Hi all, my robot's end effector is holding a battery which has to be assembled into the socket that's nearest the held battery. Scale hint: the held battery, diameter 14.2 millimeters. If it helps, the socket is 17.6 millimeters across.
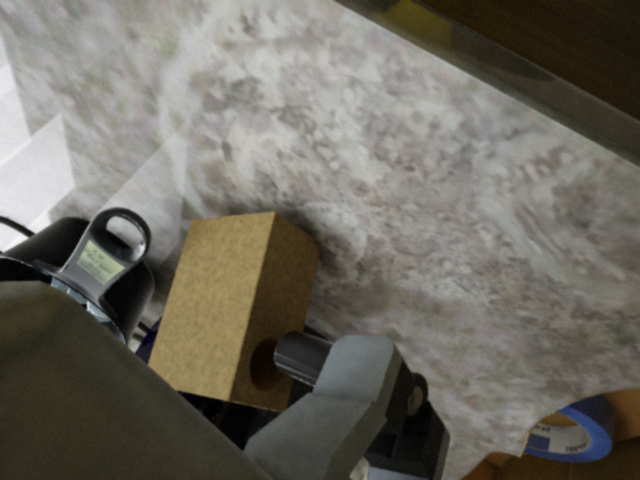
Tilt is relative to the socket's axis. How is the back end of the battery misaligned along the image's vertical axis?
Tilted down
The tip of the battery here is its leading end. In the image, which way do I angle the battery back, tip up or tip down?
Tip down
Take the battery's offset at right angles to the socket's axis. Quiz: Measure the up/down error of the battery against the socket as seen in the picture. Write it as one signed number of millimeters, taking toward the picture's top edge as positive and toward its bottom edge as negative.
+5.2 mm
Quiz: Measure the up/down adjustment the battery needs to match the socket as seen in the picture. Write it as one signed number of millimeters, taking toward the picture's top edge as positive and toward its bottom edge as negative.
-5.2 mm
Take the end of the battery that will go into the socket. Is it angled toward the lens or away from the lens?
Away from the lens
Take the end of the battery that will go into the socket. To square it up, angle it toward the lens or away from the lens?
Toward the lens
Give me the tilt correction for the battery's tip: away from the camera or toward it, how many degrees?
Toward the camera, 7°
